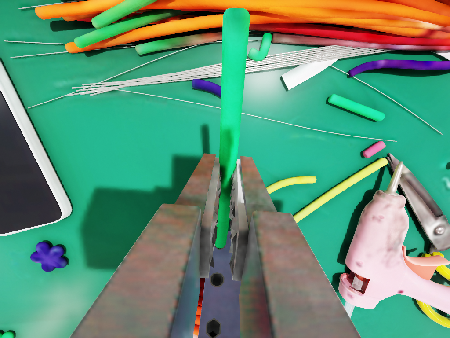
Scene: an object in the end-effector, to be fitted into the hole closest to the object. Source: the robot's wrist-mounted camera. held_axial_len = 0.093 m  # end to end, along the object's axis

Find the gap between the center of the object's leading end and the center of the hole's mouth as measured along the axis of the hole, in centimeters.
3.45
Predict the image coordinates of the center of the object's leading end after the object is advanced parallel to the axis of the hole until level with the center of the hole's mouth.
x=217, y=275
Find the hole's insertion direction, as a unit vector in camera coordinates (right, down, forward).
[-0.07, 0.80, 0.59]
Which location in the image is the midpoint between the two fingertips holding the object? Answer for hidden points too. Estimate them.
x=226, y=174
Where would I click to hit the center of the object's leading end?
x=219, y=244
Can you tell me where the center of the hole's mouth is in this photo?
x=217, y=279
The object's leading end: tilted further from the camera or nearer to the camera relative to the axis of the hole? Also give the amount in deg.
0°
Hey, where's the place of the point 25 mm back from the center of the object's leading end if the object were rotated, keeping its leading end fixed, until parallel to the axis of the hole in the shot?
x=222, y=211
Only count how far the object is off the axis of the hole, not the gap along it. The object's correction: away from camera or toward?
Toward the camera.
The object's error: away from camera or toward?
Away from the camera.
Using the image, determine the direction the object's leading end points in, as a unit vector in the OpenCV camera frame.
[-0.06, 0.80, 0.59]
